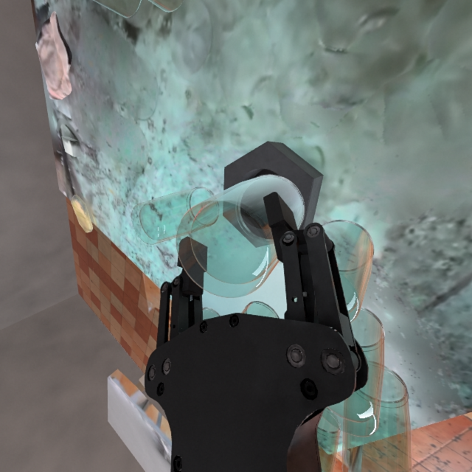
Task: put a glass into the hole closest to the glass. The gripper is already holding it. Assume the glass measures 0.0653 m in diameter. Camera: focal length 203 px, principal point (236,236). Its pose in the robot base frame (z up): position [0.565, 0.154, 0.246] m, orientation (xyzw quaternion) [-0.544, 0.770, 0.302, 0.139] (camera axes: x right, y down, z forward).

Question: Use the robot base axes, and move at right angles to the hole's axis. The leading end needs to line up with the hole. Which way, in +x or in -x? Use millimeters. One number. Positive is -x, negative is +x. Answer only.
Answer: -11
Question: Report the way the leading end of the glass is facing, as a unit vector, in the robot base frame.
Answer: [0.05, 0.19, -0.98]
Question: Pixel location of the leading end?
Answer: (269,209)
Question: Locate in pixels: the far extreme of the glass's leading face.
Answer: (241,221)
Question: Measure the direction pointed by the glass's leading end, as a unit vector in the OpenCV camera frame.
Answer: [0.37, -0.31, 0.87]
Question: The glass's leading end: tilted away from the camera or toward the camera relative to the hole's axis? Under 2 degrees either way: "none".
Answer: away
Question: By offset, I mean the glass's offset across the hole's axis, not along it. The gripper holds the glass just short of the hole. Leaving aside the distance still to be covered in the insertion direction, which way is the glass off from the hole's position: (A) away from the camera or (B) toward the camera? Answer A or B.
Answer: B
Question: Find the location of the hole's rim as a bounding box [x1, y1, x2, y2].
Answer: [235, 168, 290, 229]
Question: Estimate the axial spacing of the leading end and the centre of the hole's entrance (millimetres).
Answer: 25
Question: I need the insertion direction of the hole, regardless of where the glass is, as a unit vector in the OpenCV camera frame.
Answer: [0.54, -0.31, 0.78]
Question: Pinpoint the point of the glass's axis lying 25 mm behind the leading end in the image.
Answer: (263,215)
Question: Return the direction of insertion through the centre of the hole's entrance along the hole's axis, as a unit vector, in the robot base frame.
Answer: [0.00, 0.00, -1.00]
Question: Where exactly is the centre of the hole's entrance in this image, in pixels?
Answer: (260,200)
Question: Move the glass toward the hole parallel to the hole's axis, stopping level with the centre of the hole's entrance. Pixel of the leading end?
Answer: (279,204)
